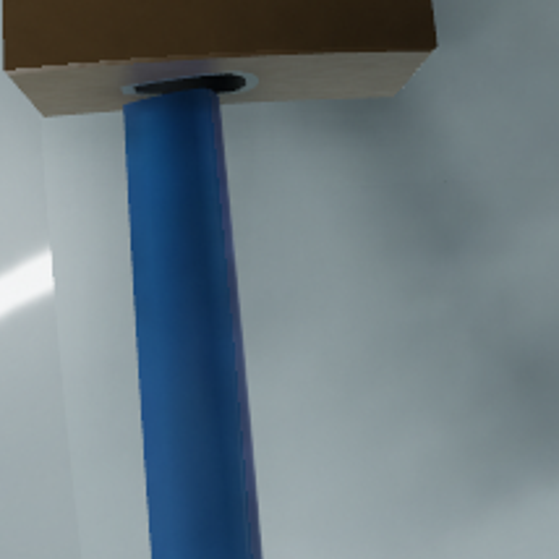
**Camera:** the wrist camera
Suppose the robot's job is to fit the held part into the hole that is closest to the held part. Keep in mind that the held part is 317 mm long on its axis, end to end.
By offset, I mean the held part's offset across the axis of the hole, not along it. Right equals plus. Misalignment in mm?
-3 mm

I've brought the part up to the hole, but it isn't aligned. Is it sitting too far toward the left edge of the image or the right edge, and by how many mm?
The left edge, 3 mm

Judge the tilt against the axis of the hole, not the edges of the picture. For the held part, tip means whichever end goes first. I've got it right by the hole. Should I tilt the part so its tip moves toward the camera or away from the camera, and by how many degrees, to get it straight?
Tip toward the camera, 15°

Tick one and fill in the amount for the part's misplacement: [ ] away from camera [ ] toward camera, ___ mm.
Away from camera, 2 mm
